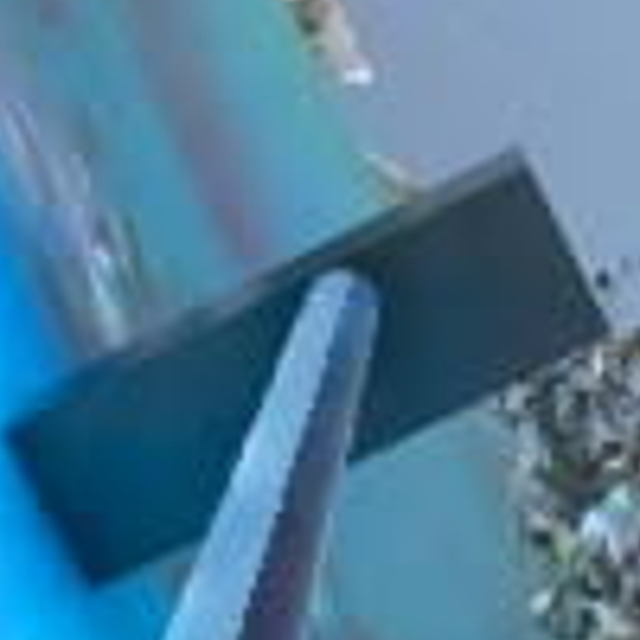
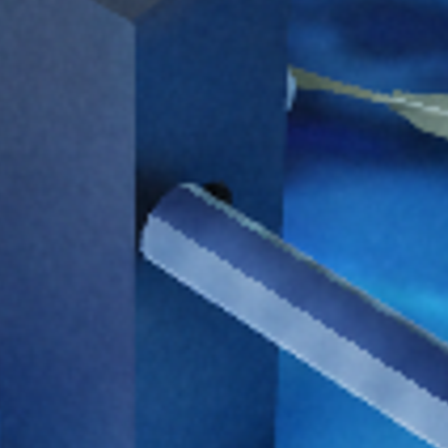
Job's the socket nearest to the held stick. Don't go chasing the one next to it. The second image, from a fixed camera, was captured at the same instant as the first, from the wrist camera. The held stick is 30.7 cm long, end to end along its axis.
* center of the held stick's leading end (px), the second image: (170, 221)
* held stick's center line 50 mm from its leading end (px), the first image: (314, 396)

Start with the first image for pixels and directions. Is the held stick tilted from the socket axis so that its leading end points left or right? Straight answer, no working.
right
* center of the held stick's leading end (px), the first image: (342, 304)

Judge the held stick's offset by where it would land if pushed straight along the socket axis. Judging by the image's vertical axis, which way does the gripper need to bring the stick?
Down
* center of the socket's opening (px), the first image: (329, 354)
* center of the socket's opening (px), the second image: (198, 228)
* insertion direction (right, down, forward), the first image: [0.03, -0.21, 0.98]
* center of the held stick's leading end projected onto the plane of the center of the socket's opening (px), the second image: (166, 219)
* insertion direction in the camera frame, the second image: [-0.77, -0.41, 0.49]
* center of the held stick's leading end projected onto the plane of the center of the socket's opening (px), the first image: (343, 304)
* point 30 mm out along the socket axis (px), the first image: (321, 407)
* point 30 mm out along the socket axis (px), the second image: (391, 342)
